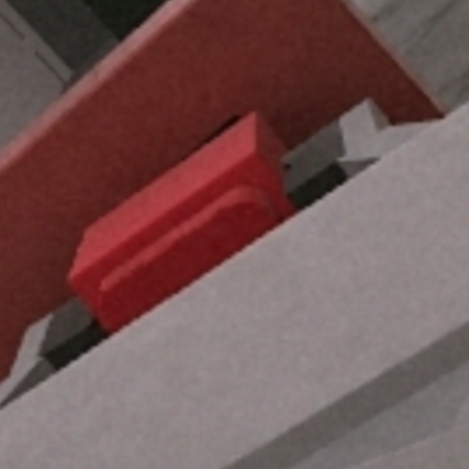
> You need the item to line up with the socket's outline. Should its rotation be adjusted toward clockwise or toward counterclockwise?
It should be adjusted toward counterclockwise.
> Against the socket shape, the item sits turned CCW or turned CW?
CW
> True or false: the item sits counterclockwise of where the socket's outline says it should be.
False.
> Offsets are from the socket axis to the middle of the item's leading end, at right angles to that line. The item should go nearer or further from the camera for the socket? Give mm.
Further, 1.6 mm.
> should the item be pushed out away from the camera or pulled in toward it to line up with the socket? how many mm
pushed out away from the camera, 1.6 mm
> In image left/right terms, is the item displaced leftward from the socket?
No
